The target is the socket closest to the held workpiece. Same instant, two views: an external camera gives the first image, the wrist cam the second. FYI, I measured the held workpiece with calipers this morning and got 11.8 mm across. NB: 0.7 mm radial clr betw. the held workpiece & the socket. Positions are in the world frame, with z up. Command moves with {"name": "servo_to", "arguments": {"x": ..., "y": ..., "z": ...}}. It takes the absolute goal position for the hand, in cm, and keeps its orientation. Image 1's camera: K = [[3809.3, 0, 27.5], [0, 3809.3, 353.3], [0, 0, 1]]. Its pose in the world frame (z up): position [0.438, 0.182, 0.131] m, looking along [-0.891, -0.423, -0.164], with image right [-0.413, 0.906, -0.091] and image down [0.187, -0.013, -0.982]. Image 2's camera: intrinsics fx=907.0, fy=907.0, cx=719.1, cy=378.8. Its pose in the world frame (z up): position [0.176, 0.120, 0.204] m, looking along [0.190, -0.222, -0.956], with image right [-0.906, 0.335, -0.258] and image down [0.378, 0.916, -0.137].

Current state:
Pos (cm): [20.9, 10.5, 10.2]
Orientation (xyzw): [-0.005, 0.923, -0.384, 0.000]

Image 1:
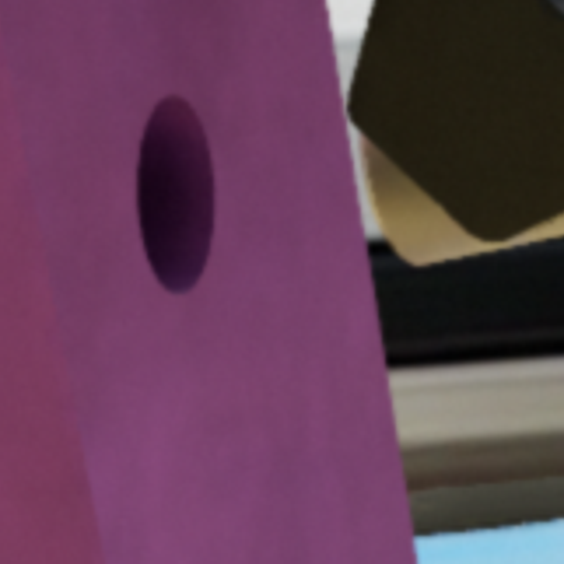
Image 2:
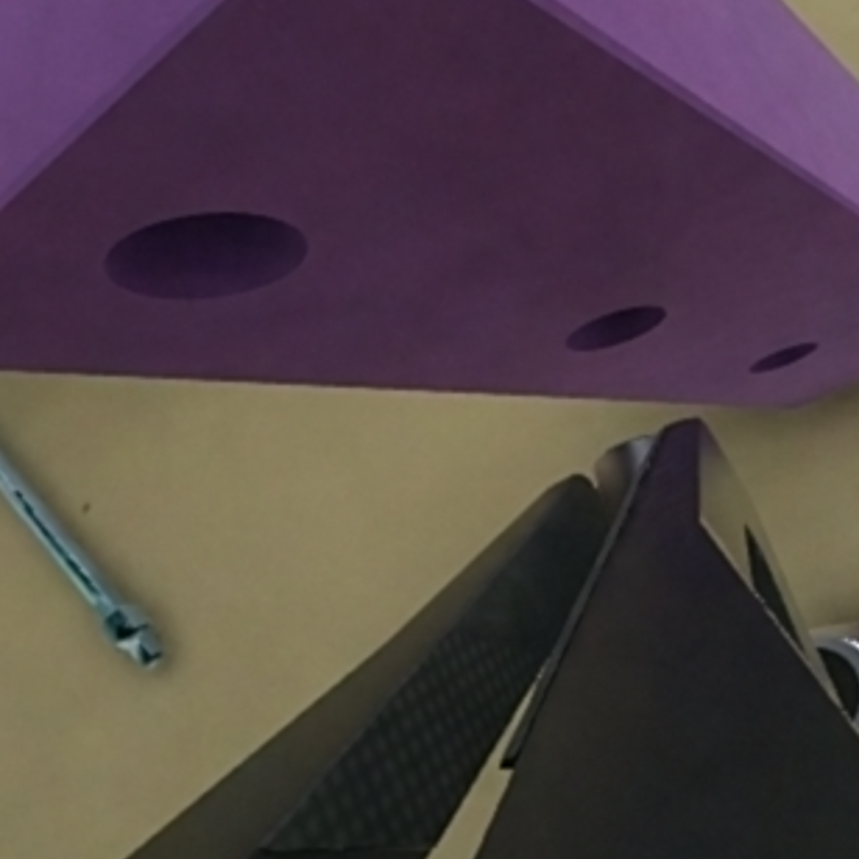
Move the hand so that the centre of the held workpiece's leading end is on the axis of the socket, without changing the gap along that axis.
{"name": "servo_to", "arguments": {"x": 20.7, "y": 10.5, "z": 10.1}}
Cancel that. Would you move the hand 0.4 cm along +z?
{"name": "servo_to", "arguments": {"x": 20.9, "y": 10.5, "z": 10.6}}
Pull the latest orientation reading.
[-0.005, 0.923, -0.384, 0.000]
